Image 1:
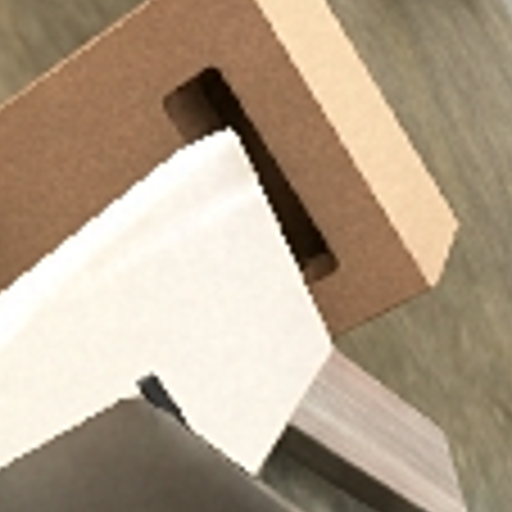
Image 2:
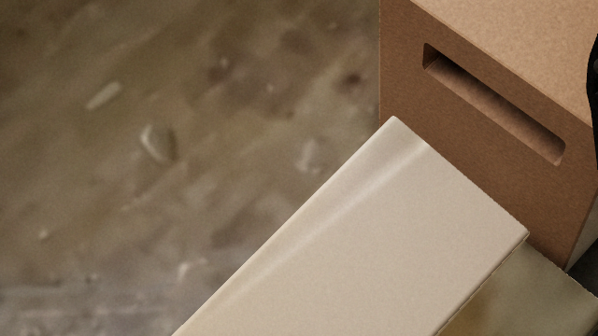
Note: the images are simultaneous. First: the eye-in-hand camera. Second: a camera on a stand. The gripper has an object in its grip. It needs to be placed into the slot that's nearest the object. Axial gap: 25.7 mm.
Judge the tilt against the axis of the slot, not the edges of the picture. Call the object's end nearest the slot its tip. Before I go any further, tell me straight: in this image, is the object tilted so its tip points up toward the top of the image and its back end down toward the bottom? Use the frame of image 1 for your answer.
Yes
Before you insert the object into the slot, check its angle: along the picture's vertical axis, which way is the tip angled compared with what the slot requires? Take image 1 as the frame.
Up
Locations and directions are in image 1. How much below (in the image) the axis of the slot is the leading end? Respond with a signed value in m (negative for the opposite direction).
0.006
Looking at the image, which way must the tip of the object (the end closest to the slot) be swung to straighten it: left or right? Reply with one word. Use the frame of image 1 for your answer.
left
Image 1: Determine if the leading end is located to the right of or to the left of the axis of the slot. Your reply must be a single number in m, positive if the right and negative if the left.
0.008
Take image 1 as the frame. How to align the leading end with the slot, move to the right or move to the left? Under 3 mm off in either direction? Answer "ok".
left
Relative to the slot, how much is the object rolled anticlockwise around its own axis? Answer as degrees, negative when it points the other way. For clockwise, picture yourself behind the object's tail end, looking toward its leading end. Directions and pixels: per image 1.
-8
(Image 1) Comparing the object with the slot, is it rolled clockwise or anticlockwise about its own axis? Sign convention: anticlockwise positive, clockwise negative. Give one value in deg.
-8
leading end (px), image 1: (257, 252)
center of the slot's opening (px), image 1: (250, 184)
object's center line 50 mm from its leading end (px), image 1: (165, 357)
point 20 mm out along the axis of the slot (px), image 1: (225, 211)
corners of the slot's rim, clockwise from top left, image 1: (157, 99), (214, 62), (342, 267), (284, 299)
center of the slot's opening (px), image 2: (490, 103)
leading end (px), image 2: (457, 179)
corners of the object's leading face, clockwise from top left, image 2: (392, 113), (531, 232), (522, 244), (389, 130)
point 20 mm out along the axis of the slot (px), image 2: (443, 150)
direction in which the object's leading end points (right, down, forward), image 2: [0.69, -0.68, 0.23]
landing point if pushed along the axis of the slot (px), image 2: (518, 117)
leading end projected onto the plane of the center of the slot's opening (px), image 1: (286, 214)
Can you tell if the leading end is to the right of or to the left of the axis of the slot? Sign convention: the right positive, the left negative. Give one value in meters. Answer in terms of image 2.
0.008
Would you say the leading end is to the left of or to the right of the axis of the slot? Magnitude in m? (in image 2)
right, 0.008 m
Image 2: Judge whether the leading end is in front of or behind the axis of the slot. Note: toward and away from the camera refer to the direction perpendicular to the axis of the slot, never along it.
in front
